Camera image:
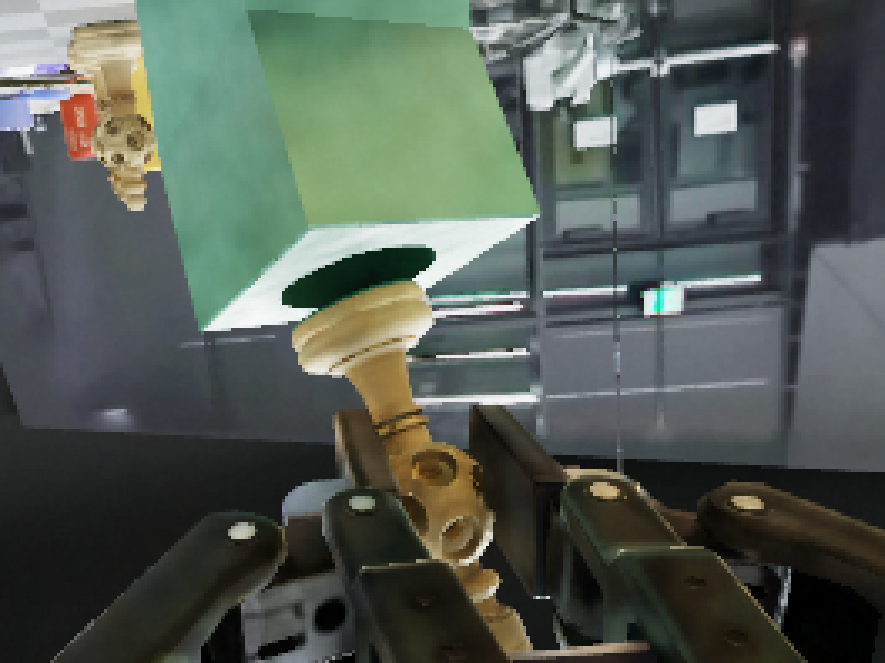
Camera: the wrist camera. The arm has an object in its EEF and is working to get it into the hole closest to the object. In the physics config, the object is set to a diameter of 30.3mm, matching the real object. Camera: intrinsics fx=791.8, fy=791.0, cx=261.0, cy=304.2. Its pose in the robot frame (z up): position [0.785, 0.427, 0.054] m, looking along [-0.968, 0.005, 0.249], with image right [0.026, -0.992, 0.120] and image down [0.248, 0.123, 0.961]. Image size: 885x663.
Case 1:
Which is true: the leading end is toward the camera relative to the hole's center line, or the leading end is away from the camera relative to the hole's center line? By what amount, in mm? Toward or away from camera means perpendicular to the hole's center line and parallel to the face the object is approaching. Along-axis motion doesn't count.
Hard to tell from this view: somewhere between 0.0 mm and 11.0 mm away. I'd look again from closer, or from another side.
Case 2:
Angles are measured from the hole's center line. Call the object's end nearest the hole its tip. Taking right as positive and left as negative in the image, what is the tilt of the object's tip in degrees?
-4°
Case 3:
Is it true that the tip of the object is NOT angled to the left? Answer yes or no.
no
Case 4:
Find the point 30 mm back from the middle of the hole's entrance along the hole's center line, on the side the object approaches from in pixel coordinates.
(400, 417)
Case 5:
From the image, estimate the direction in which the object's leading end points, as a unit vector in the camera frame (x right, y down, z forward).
[-0.32, -0.91, 0.26]
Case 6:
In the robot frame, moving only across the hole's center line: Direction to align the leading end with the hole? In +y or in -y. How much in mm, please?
-y, 1.6 mm
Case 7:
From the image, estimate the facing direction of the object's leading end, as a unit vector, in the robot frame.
[-0.49, 0.21, -0.85]
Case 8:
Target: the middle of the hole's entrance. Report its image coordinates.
(358, 279)
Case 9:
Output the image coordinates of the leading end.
(354, 307)
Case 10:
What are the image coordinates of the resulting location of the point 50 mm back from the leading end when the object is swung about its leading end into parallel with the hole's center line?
(424, 542)
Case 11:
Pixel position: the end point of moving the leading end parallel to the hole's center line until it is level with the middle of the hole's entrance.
(349, 288)
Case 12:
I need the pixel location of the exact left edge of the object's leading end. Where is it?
(289, 331)
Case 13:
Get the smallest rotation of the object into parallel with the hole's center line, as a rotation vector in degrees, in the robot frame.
[-4, 1, 2]
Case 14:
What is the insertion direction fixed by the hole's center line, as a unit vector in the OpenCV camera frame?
[-0.25, -0.93, 0.28]
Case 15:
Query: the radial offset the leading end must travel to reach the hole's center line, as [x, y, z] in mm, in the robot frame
[4.4, -1.6, -2.9]
